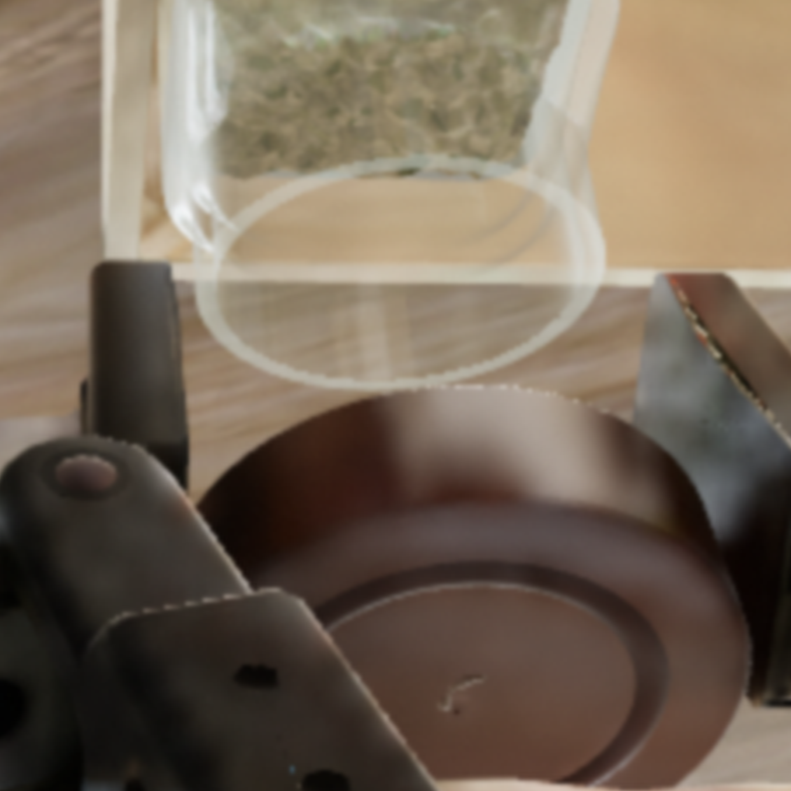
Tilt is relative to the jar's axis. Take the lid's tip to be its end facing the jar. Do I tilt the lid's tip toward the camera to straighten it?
Yes.

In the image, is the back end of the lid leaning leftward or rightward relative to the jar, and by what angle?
Rightward, 3°

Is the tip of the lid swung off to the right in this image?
No.

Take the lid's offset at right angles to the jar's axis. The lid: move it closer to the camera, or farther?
Farther

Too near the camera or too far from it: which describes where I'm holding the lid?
Too near the camera.
